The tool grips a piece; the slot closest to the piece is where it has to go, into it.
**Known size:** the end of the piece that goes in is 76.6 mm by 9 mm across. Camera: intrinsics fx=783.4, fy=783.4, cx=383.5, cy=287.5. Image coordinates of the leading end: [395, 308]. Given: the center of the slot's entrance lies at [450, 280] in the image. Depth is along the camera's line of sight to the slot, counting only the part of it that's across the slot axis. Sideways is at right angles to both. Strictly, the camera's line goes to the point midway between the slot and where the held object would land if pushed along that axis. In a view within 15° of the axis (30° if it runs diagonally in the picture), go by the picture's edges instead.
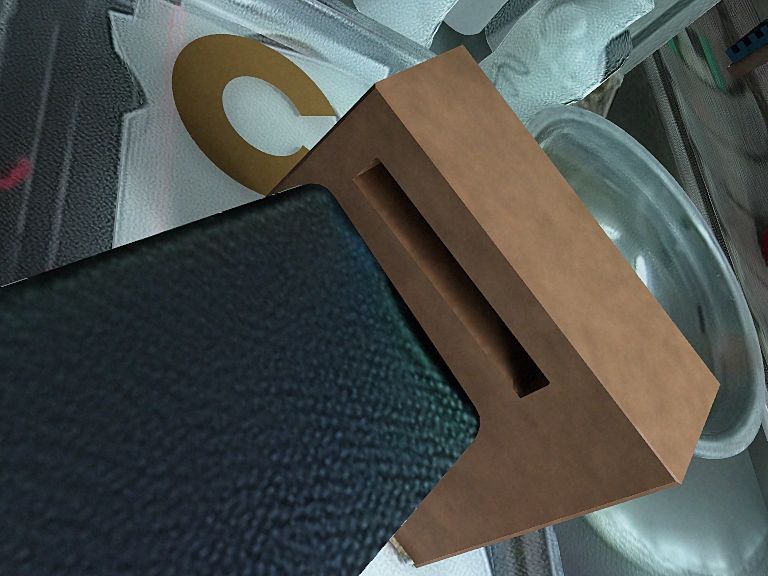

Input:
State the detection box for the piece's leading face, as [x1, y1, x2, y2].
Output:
[309, 184, 484, 429]
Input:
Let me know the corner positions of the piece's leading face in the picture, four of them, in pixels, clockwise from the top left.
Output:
[309, 203], [330, 184], [484, 417], [458, 429]
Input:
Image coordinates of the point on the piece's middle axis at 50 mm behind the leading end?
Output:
[273, 389]
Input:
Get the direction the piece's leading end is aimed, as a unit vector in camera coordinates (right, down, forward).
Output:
[0.51, -0.32, 0.80]
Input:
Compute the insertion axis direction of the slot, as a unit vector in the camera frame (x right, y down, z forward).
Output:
[0.52, -0.42, 0.74]
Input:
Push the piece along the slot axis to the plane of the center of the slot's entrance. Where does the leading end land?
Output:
[441, 267]
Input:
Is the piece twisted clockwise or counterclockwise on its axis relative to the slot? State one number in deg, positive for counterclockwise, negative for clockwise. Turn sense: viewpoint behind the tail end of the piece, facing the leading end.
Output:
-1
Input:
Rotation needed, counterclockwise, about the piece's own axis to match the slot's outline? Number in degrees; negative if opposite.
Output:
+1
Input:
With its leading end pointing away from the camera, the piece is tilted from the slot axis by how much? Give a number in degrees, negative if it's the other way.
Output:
+6
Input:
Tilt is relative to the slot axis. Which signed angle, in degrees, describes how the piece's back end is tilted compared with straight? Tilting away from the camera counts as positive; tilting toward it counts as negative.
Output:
-6°
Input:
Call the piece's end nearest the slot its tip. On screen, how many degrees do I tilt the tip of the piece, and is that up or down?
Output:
4°, up
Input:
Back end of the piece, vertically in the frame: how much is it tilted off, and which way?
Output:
4°, up
